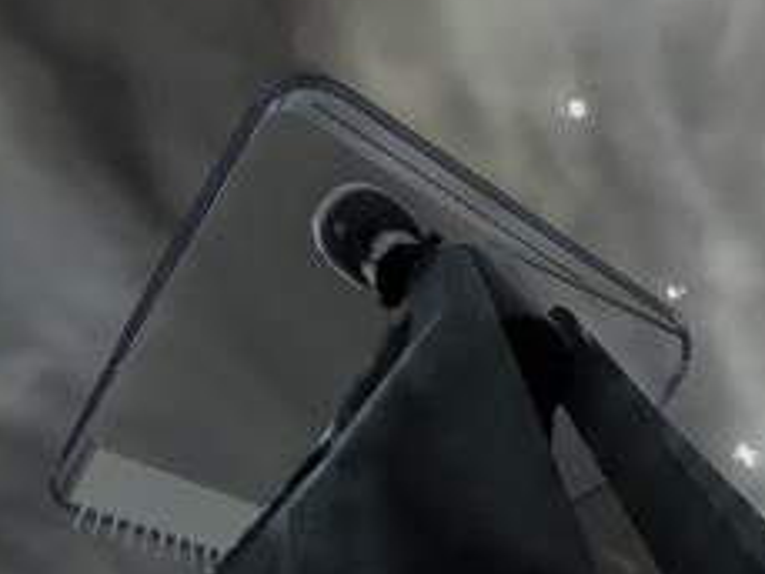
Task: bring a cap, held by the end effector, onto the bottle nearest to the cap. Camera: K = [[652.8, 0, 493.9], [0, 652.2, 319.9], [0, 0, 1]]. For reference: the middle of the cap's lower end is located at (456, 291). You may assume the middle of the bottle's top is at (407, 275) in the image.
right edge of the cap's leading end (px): (504, 289)
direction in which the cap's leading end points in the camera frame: [-0.26, -0.32, 0.91]

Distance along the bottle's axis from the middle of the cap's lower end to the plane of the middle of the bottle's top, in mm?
Can't tell exactly from this far: probably 9 to 25 mm. A closer look would settle it.
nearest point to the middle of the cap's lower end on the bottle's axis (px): (426, 293)
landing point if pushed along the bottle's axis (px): (434, 273)

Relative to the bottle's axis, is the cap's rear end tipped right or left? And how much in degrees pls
Unclear from this view: somewhere between 27.0 degrees left and 5.0 degrees right. I'd look again from closer, or from another side.

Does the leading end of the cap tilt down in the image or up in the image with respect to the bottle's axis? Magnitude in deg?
Can't tell exactly from this view: somewhere between 14.0 degrees up and 18.0 degrees down. A closer look or another angle would help.
